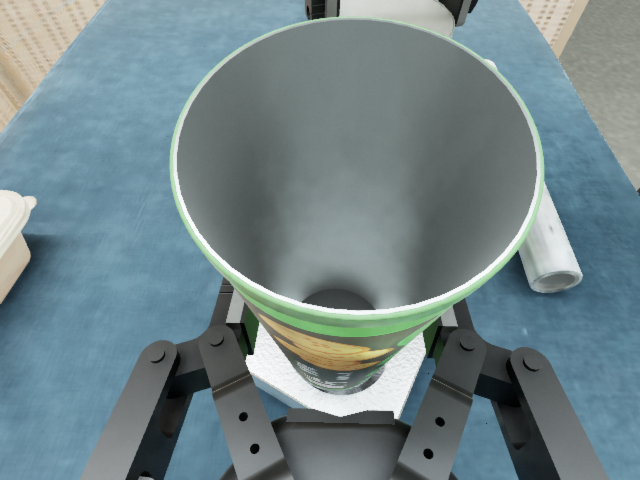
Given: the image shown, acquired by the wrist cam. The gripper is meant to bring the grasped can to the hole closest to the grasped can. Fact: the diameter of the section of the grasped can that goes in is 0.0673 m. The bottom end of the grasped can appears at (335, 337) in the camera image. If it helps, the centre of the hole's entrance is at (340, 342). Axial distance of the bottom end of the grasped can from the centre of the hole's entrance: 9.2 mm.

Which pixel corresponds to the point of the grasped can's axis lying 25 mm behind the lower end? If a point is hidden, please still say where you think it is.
(335, 329)
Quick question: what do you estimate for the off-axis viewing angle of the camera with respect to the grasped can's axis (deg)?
10°
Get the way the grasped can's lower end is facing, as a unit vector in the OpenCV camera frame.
[0.02, 0.42, 0.91]
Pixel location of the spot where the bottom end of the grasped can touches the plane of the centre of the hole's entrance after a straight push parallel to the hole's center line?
(334, 342)
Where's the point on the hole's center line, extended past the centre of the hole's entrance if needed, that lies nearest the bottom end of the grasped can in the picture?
(340, 337)
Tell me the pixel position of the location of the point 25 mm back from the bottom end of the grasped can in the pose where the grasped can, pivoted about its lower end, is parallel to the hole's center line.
(336, 322)
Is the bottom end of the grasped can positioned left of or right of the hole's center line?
Left
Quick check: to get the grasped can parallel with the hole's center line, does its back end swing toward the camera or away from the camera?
Away
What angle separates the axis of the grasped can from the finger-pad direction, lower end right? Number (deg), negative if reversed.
-1
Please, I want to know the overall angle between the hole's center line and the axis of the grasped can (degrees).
11°
